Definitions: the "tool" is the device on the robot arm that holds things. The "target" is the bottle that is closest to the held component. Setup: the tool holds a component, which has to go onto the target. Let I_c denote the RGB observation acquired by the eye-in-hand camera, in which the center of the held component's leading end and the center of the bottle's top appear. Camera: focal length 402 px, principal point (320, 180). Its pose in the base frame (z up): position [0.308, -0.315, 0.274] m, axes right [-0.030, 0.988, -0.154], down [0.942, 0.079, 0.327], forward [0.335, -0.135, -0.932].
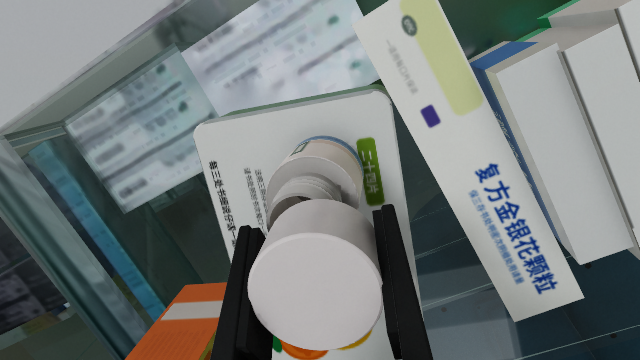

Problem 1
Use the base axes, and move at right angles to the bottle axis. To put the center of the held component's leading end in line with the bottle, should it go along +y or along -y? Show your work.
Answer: Move right ≈ -11.1 mm, along [0.29, 0.96, 0.00]
Move farther from the camera ≈ -2.2 mm, along [0.96, -0.29, 0.00]
y: -11.1 × 0.96 + -2.2 × -0.29 = -10.0 mm
So: -y

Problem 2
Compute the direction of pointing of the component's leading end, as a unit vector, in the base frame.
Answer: [0.01, -0.05, -1.00]

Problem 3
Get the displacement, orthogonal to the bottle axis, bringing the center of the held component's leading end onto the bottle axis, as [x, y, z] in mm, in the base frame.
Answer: [-5.4, -10.0, 0.0]

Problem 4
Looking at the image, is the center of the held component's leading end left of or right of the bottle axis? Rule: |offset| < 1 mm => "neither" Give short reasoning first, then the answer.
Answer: Leading end at (323, 251), bottle at (300, 225)
Gap along the axis ≈ 8.0 mm
Pushed straight on, it lands at (326, 241)
Its miss has a component of 30.0 px right
Scale that way ≈ 2.7 px/mm
Offset = 30.0 / 2.7 = 11.1 mm
So: right

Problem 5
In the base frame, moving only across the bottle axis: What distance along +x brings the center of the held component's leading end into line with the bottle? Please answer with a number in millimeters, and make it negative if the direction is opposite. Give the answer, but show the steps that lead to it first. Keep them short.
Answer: Move right ≈ -11.1 mm, along [0.29, 0.96, 0.00]
Move farther from the camera ≈ -2.2 mm, along [0.96, -0.29, 0.00]
x: -11.1 × 0.29 + -2.2 × 0.96 = -5.3 mm
So: -5.3

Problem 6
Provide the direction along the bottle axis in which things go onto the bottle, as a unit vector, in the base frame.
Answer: [0.00, 0.00, -1.00]

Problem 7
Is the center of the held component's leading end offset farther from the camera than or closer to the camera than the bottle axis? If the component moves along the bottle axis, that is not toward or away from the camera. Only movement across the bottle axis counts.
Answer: farther

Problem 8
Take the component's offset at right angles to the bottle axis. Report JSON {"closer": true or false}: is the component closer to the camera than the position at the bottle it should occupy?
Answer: {"closer": false}

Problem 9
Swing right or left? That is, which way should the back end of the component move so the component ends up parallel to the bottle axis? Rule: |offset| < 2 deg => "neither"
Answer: left

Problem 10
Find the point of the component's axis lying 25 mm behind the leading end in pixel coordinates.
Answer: (315, 293)

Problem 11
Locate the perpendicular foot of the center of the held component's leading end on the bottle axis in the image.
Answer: (295, 235)

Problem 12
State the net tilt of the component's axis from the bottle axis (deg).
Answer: 3 deg
